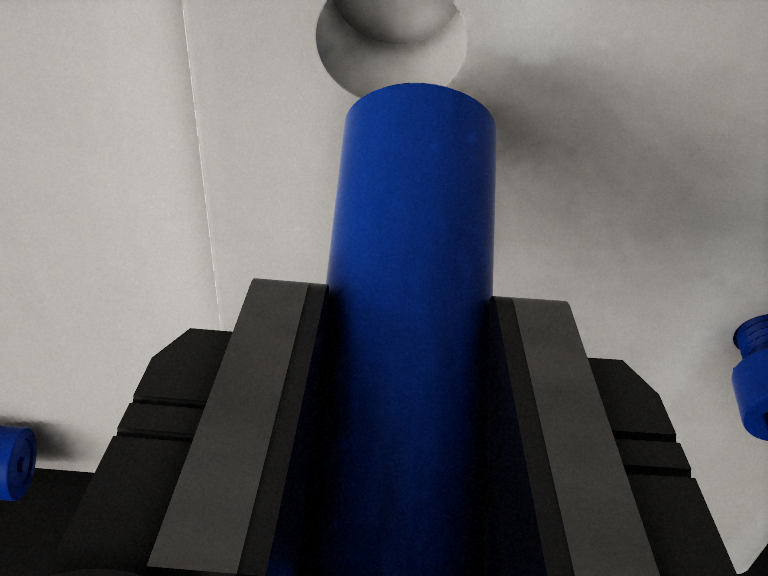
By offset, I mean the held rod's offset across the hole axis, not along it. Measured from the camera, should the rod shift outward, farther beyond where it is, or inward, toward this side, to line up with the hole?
Inward
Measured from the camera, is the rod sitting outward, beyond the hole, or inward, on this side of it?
Outward
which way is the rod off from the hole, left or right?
right
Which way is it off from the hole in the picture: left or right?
Right
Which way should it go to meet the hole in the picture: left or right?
Left
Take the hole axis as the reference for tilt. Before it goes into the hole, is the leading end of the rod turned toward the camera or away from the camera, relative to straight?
toward
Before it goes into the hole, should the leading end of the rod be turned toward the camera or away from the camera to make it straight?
away
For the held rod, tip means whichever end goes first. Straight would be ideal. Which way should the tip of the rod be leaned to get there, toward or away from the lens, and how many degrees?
Away from the lens, 18°
